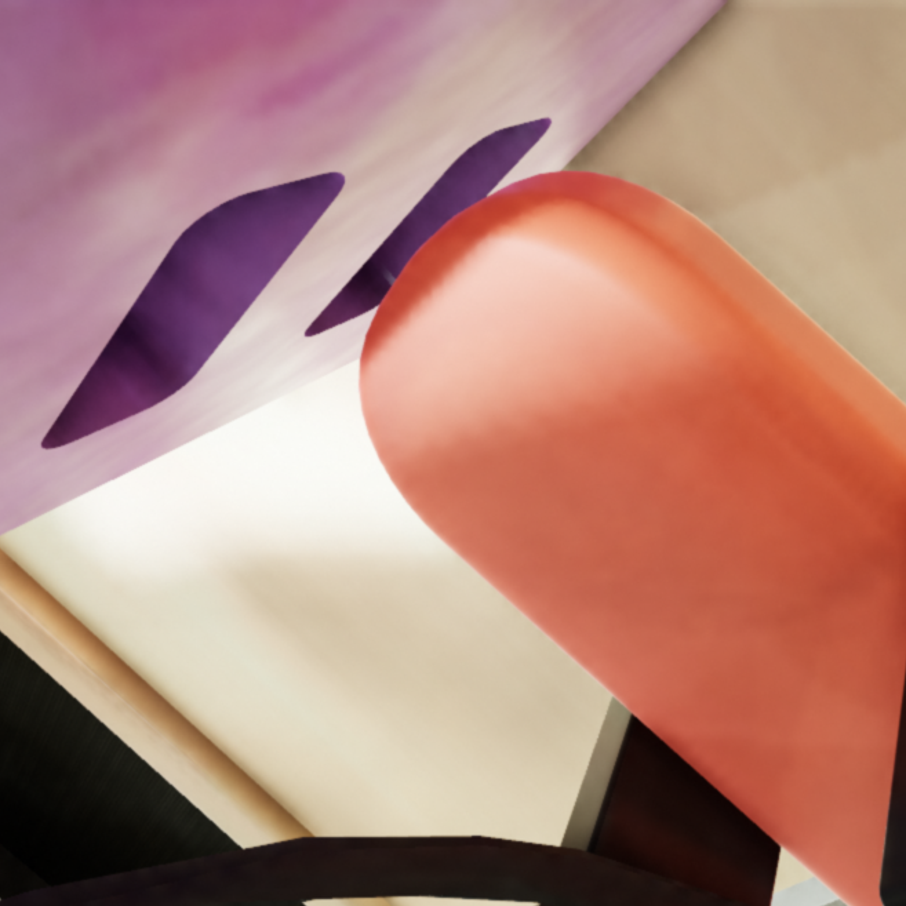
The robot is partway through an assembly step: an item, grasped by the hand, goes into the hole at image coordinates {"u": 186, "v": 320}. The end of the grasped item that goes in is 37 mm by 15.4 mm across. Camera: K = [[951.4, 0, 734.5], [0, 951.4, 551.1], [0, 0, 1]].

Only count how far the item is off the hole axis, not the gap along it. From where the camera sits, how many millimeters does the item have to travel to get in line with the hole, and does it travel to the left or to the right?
18.5 mm, to the left
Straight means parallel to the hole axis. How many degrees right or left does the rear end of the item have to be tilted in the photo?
10° left.
